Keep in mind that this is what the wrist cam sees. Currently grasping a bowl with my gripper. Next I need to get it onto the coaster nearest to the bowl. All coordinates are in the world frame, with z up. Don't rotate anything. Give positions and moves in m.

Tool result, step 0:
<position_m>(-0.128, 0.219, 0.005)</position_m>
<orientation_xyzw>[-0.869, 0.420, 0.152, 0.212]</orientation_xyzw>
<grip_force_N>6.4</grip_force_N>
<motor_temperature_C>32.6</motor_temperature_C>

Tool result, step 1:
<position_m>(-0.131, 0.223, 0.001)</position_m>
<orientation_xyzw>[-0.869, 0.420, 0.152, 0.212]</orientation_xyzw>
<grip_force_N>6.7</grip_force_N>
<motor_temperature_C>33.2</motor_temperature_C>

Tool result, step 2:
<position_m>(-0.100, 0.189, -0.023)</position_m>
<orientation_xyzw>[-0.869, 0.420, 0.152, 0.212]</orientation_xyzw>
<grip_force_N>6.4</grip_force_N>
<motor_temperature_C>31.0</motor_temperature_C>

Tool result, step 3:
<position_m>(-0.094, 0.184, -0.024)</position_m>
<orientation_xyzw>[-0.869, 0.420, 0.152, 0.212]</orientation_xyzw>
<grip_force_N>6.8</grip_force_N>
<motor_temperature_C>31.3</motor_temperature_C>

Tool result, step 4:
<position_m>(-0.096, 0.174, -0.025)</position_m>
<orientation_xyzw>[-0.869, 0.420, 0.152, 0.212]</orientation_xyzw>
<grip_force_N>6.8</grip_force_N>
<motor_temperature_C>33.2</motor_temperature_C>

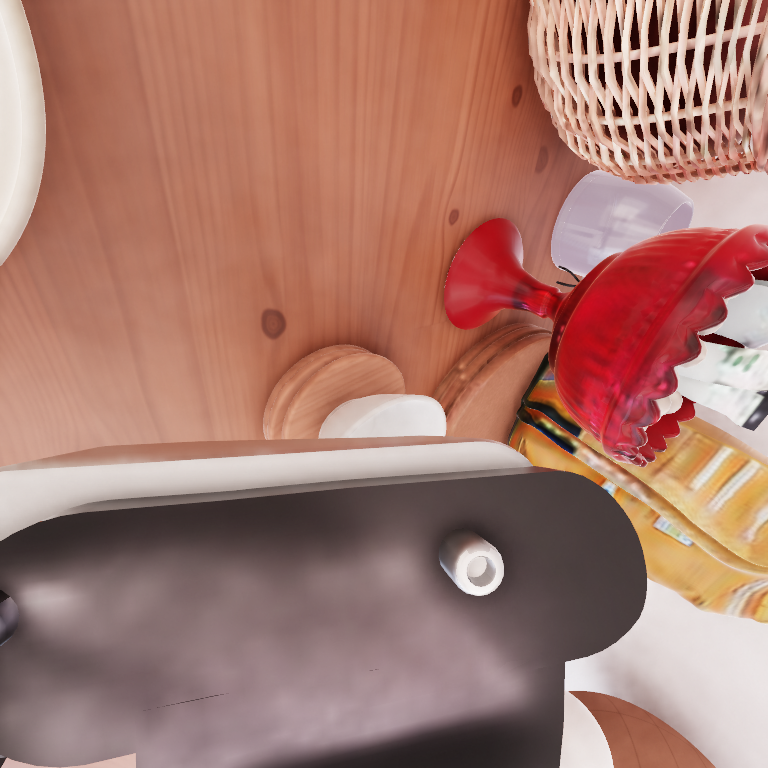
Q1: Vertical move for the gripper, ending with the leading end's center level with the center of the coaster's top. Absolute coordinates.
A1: (-0.096, 0.174, -0.033)
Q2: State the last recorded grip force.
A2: 6.8 N
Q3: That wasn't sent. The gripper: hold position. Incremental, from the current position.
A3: (0.000, 0.000, 0.000)
